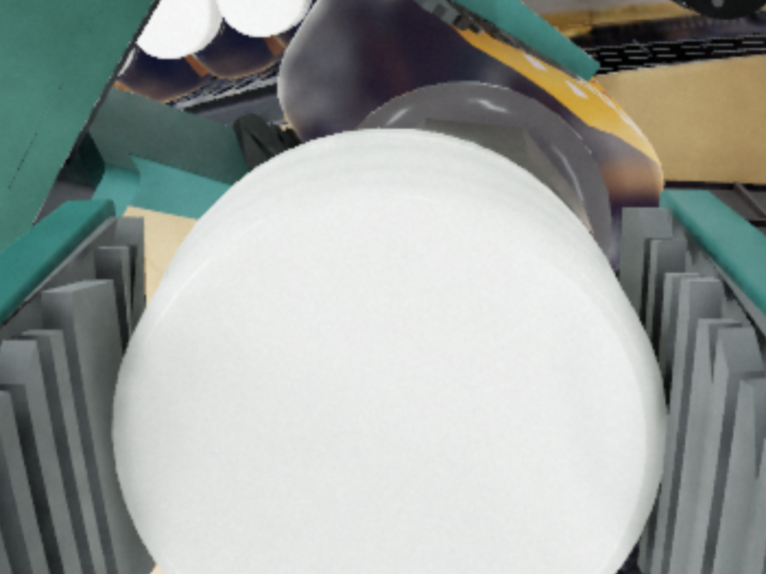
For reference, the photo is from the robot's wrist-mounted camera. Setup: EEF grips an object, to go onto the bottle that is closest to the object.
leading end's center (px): (389, 355)
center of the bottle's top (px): (460, 273)
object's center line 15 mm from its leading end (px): (389, 442)
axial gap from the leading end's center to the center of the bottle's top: 34.8 mm
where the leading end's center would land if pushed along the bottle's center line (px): (422, 232)
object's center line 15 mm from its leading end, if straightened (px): (365, 445)
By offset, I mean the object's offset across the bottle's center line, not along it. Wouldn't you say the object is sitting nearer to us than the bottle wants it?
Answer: Yes
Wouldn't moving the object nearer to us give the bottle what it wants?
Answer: No
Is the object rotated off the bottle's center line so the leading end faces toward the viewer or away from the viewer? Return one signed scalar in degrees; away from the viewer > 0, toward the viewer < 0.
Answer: 2
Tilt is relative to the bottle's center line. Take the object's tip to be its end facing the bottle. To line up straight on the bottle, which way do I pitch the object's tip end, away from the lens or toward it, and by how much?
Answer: Toward the lens, 2°
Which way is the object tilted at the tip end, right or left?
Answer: Left
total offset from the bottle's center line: 6.5 mm
